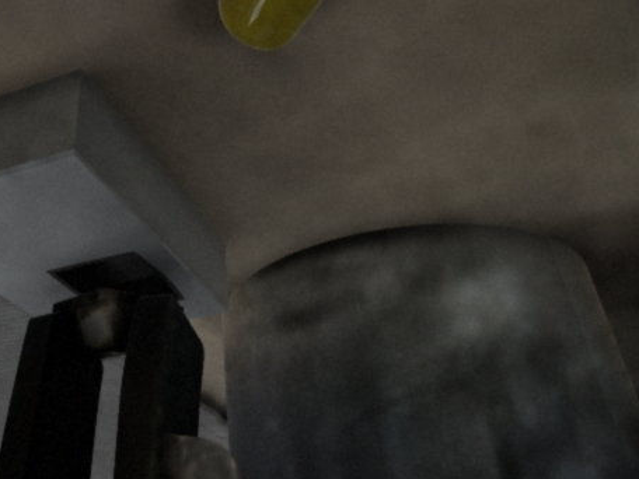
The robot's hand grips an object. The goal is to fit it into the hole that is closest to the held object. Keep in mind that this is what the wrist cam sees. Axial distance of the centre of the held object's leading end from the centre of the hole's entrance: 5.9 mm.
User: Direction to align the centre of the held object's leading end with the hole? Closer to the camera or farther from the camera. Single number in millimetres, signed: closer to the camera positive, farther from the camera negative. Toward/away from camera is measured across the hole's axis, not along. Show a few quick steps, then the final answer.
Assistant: Leading end at x=120, y=304, hole at x=120, y=285
Gap along the axis ≈ 5.9 mm
Pushed straight in, it lands at x=121, y=278
Its miss has a component of 7.5 px closer to the camera
Scale that way ≈ 2.12 px/mm
Offset = 7.5 / 2.12 = 3.5 mm
Answer: -3.5

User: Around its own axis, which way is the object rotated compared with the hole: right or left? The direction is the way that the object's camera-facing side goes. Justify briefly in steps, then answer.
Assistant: Across its leading end, its midline runs from x=78, y=294 to x=158, y=314
Matched to the hole, that would run from x=94, y=291 to x=143, y=316
So it's rolled about 22° left
Answer: left

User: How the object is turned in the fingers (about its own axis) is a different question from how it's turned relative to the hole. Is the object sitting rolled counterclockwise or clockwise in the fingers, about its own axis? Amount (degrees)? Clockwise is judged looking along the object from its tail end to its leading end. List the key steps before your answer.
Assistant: Across its leading end, its midline runs from x=78, y=294 to x=158, y=314
Square in the fingers, that would run from x=98, y=291 to x=139, y=317
So it's rolled about 27° counterclockwise
Answer: counterclockwise, 27°

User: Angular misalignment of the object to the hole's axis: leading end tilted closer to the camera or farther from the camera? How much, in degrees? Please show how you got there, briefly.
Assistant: If it were straight, the object would be seen about 66° from end-on
It's seen about 75° from end-on
Its tail end leans 75 - 66 = 9° farther from the camera, so its leading end points closer to the camera
Answer: closer, 9°

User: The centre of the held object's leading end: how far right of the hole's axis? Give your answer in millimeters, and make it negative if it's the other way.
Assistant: 0.1
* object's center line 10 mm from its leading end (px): x=118, y=355
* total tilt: 9°
